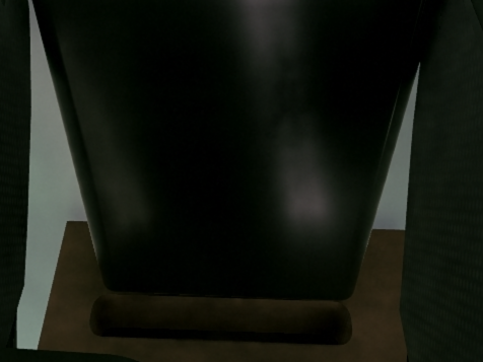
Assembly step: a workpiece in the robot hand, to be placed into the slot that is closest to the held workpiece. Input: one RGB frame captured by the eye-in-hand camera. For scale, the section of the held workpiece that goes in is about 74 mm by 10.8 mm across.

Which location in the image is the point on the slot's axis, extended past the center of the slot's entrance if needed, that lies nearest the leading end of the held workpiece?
(220, 307)

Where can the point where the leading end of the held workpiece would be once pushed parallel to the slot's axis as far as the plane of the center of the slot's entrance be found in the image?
(226, 298)

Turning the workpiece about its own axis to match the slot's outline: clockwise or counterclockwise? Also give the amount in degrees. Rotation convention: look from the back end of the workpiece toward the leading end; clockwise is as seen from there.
Counterclockwise, 1°

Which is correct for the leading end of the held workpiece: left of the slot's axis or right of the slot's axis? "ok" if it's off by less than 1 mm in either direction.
Right

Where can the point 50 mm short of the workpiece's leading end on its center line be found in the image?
(228, 166)

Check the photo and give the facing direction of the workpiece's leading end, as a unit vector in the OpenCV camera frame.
[0.04, 0.63, 0.78]

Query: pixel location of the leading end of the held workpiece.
(226, 286)

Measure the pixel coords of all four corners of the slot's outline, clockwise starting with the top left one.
(94, 293), (349, 302), (354, 345), (86, 335)

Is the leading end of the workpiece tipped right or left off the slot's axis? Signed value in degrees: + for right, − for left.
+1

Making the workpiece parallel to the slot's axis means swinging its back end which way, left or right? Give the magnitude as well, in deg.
Right, 1°

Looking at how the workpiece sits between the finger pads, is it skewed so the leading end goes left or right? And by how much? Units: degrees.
0°

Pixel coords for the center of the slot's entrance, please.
(219, 318)

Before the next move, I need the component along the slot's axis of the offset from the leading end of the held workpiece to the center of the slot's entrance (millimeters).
6.2 mm

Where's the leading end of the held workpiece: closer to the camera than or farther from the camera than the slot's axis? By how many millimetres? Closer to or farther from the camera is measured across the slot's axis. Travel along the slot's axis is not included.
Farther, 7.5 mm

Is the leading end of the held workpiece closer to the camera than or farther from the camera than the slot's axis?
Farther
